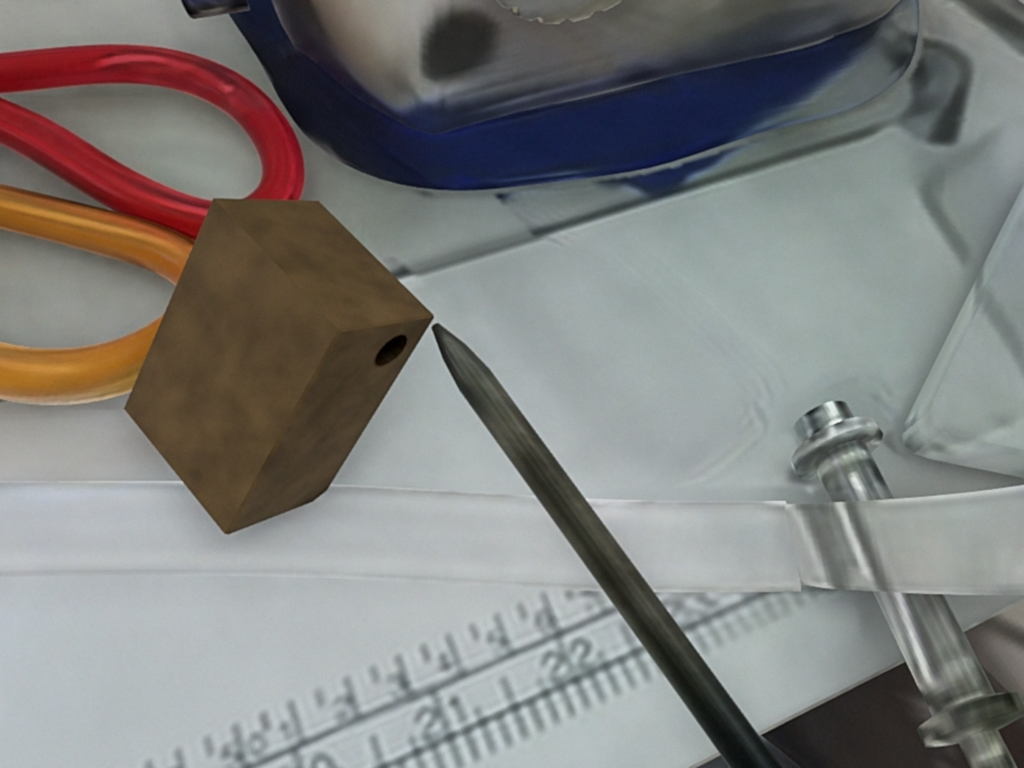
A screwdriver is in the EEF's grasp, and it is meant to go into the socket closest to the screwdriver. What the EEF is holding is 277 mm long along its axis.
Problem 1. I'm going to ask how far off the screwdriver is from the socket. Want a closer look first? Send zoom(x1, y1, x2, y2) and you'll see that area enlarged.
zoom(320, 200, 620, 500)
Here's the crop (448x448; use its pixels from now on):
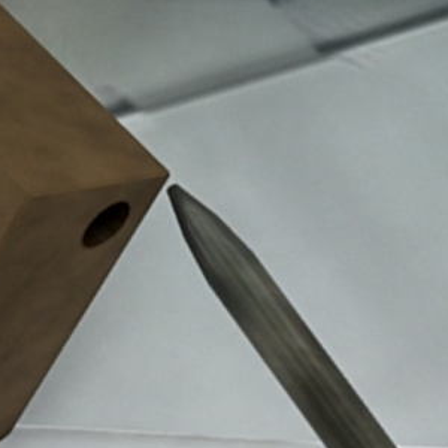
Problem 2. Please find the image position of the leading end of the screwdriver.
(171, 186)
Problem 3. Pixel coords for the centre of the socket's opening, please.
(106, 224)
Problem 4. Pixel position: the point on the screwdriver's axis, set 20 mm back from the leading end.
(267, 323)
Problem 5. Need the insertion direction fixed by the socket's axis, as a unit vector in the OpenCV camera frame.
[-0.68, -0.67, 0.29]
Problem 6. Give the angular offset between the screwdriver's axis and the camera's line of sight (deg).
70°
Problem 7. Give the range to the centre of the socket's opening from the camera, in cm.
14.8 cm
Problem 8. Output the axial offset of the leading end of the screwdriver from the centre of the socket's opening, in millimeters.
2.0 mm
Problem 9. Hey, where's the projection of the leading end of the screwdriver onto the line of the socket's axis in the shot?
(117, 236)
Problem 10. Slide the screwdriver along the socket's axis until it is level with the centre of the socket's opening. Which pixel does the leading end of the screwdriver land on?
(159, 174)
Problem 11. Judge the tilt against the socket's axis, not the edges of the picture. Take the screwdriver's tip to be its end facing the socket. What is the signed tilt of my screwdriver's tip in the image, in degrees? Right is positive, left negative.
9°
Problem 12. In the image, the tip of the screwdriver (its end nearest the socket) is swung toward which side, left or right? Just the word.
right
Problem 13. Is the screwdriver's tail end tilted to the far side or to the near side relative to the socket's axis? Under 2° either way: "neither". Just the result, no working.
far side
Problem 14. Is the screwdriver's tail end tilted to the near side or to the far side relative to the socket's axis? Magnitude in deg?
far side, 4°
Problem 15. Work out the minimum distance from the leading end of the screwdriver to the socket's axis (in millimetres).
8.5 mm
